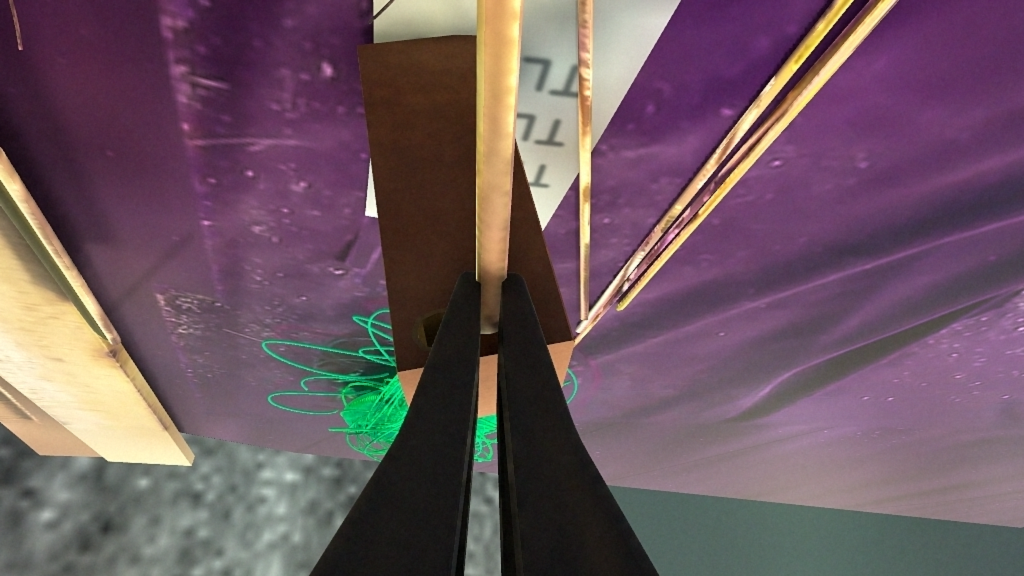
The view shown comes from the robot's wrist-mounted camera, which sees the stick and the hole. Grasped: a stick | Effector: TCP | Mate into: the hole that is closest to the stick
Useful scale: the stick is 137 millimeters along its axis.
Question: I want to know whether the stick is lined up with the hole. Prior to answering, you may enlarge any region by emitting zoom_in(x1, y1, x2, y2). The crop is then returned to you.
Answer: zoom_in(360, 210, 600, 450)
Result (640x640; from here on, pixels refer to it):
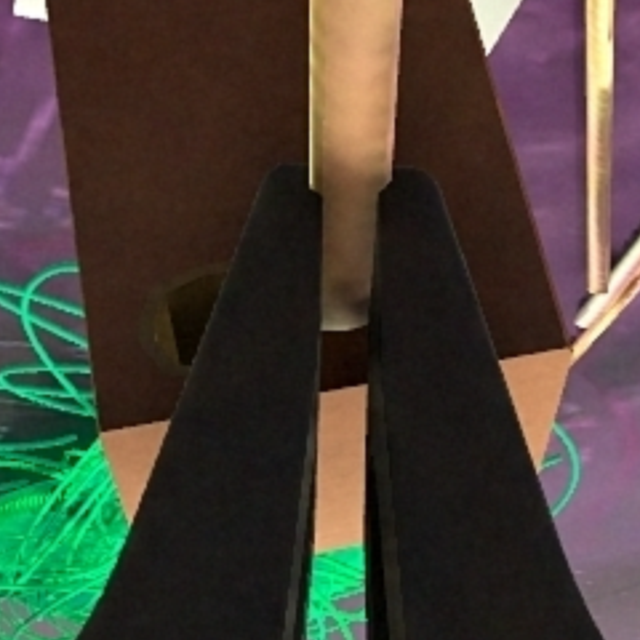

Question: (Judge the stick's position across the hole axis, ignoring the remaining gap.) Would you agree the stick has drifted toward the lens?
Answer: Yes

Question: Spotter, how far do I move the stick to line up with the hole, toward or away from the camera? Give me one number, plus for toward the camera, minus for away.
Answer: -2.1 mm

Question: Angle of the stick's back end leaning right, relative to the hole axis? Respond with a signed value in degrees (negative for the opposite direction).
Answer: +0.7
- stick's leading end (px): [346, 311]
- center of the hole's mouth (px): [223, 318]
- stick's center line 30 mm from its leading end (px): [354, 53]
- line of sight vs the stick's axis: 26.2°
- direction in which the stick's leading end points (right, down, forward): [-0.05, 0.50, 0.87]
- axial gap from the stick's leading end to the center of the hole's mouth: 3.7 mm
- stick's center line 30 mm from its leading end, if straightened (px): [346, 48]
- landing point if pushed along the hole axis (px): [346, 335]
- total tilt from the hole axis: 1.0°
